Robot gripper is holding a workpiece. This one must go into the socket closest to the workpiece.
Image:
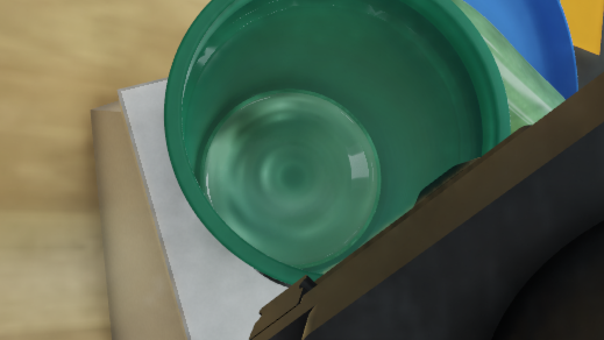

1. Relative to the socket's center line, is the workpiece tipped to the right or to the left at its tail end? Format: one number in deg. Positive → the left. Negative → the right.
1
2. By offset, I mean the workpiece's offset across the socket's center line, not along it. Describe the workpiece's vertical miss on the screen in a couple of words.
Too far up
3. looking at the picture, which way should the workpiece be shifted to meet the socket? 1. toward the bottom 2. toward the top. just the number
1
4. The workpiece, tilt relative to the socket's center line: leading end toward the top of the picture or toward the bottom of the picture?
Down
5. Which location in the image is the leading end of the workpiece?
[292, 177]
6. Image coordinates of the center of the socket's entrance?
[319, 189]
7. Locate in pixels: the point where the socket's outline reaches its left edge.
[217, 185]
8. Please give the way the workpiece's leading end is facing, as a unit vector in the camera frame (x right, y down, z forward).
[-0.26, 0.27, 0.93]
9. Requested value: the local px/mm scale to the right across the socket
3.2
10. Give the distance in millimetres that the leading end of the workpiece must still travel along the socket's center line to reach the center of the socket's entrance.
Unclear from nearly end-on: roughly 0 to 7 mm. A side view would help.
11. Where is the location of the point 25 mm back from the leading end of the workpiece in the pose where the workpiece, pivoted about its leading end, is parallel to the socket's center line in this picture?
[306, 163]
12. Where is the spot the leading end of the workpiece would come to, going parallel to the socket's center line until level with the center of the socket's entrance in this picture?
[292, 177]
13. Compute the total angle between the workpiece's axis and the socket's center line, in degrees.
2
